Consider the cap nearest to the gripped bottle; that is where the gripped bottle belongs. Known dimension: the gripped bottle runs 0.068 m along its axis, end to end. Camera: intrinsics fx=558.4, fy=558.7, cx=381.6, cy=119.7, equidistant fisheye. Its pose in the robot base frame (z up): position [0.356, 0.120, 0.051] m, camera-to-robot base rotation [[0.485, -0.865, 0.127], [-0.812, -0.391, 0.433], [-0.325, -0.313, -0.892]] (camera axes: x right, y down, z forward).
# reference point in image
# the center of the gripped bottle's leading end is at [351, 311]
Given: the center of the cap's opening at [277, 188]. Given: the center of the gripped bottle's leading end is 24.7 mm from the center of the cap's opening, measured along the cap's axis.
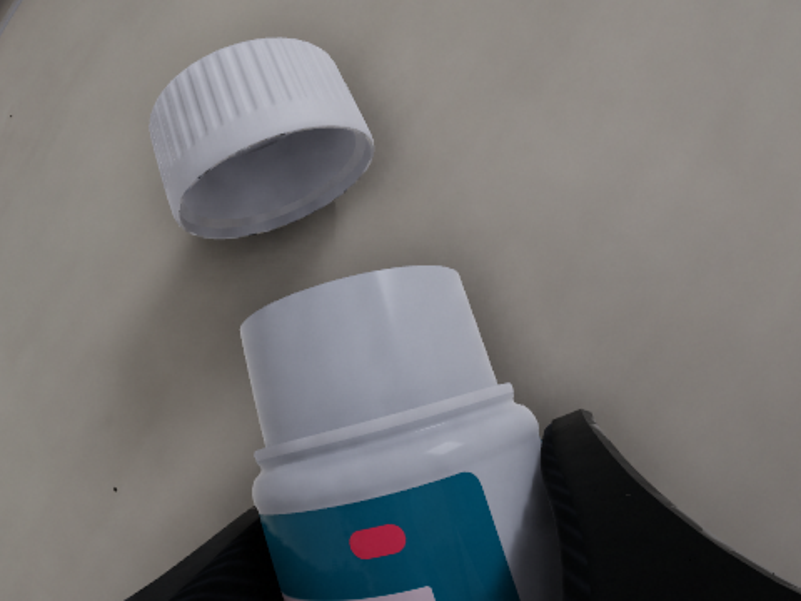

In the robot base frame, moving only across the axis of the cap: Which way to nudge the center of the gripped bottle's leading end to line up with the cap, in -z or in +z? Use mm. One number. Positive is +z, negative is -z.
-7
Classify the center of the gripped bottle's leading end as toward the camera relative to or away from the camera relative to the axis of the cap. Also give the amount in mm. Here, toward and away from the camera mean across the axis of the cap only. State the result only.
toward, 9 mm
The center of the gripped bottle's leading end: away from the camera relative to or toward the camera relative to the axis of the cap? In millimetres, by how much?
toward, 9 mm
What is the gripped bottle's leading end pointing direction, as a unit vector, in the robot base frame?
[0.63, 0.77, -0.14]
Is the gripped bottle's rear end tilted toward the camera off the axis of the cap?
yes
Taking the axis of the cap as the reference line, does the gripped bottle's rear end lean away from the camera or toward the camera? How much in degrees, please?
toward, 5°
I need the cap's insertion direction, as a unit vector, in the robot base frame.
[0.54, 0.84, 0.00]
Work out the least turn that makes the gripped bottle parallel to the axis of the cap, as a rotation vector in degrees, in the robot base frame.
[7, -4, 7]
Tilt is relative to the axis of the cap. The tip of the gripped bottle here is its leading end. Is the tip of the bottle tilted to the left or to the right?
The tip is tilted to the right.
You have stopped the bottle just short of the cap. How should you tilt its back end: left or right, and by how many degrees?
Right, 9°
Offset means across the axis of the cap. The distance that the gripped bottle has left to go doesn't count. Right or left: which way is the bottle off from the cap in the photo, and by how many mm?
Right, 3 mm
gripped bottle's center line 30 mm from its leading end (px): [415, 525]
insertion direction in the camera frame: [-0.42, -0.80, 0.43]
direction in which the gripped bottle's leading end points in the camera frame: [-0.27, -0.80, 0.53]
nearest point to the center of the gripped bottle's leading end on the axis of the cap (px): [337, 327]
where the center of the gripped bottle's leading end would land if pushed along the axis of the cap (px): [285, 160]
